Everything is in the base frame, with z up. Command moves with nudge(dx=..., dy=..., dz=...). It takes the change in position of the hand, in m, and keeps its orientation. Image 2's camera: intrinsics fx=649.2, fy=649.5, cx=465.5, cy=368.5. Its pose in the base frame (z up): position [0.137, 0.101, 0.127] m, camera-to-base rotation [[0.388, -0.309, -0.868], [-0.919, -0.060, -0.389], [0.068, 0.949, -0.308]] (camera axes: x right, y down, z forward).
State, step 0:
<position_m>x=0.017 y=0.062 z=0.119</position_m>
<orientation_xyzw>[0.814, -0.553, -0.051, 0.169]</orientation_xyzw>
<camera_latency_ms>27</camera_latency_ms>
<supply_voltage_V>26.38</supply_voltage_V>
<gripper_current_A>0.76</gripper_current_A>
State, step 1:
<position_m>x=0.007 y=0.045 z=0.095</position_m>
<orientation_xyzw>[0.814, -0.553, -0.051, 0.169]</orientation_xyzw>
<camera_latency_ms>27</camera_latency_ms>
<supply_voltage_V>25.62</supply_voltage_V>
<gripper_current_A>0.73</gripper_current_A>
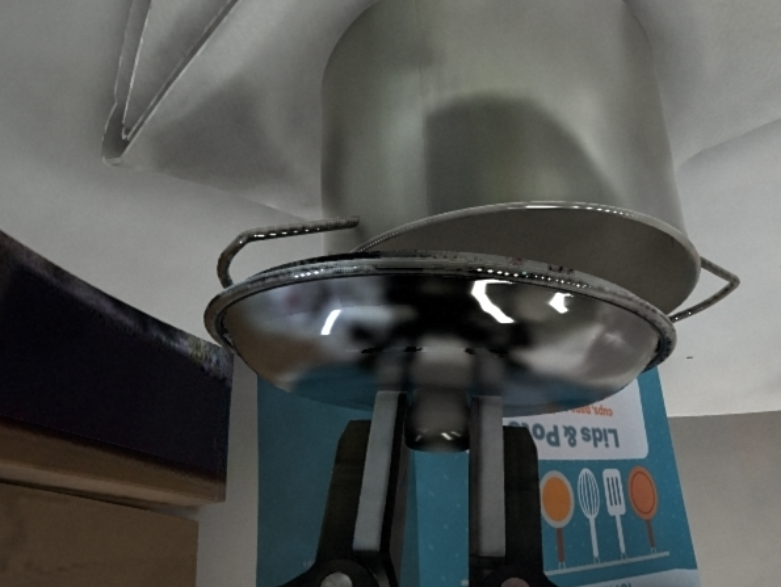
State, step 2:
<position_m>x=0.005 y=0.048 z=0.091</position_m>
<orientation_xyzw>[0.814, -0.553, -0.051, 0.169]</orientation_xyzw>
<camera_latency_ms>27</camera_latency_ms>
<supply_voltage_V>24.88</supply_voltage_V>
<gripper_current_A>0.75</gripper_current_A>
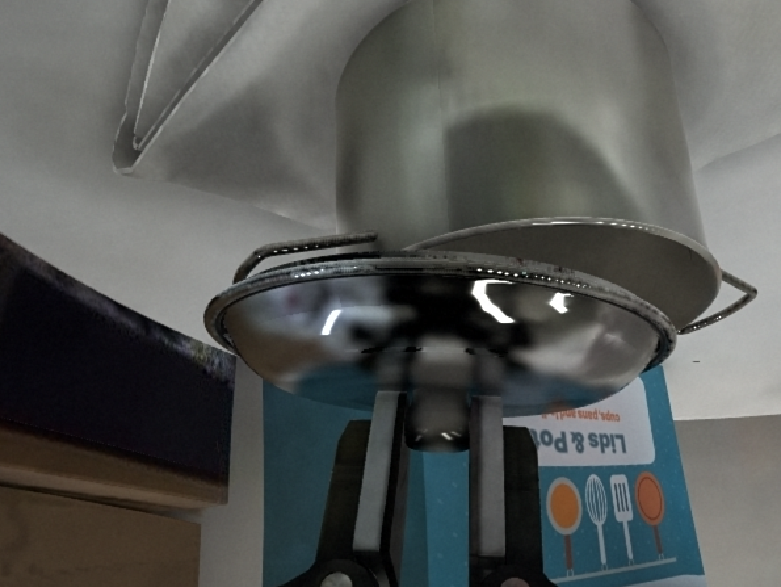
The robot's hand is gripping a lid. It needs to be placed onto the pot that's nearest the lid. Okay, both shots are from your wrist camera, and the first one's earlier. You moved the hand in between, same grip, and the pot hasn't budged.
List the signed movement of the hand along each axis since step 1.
x=-0.002 y=0.003 z=-0.004
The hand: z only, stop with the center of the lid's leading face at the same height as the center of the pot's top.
nudge(dx=0.000, dy=0.000, dz=-0.007)
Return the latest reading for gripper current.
0.75 A
